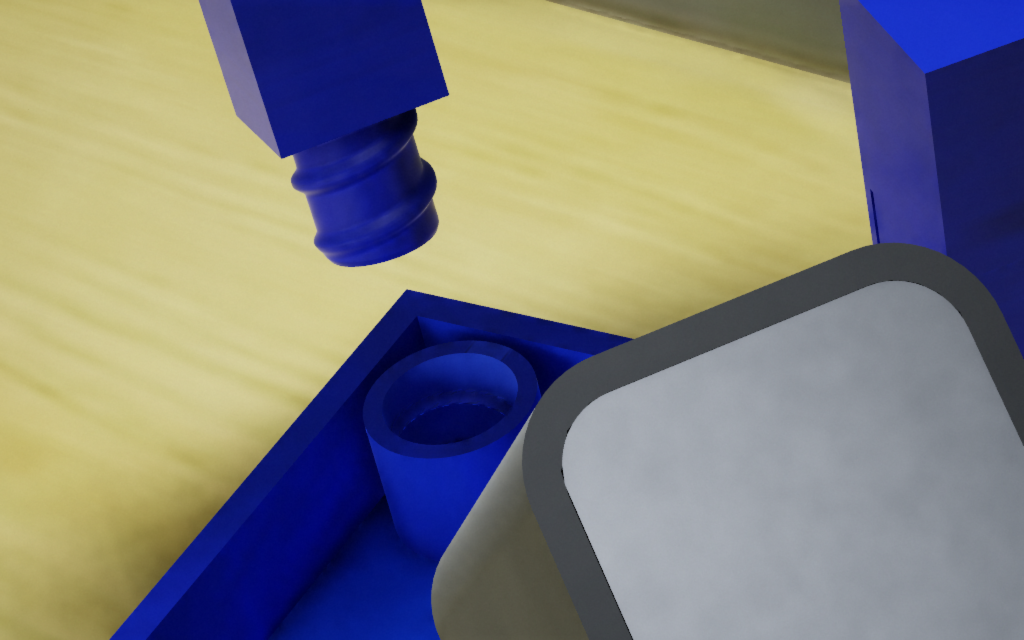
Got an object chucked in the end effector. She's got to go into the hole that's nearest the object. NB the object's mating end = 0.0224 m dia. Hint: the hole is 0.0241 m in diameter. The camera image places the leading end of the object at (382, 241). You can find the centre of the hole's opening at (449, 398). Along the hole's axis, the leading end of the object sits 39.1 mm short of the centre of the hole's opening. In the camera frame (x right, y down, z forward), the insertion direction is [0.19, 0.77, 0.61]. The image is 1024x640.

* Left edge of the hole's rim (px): (382, 417)
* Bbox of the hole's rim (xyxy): [382, 353, 517, 444]
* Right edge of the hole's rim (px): (516, 379)
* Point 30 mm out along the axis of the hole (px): (413, 266)
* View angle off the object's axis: 69 deg
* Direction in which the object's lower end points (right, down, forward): [0.26, 0.88, 0.39]
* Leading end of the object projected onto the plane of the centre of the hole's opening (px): (430, 414)
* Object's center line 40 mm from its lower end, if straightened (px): (327, 45)

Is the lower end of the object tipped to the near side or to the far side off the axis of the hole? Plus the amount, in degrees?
Near side, 15 deg

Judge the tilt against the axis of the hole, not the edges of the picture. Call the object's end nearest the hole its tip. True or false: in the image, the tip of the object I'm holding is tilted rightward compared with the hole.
True

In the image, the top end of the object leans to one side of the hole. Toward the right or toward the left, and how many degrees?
Toward the left, 2°

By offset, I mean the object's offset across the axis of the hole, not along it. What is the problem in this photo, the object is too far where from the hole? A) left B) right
A

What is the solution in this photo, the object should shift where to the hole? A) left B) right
B

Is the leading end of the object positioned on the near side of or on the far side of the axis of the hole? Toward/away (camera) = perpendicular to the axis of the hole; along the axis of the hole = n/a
Near side

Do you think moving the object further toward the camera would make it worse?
Yes
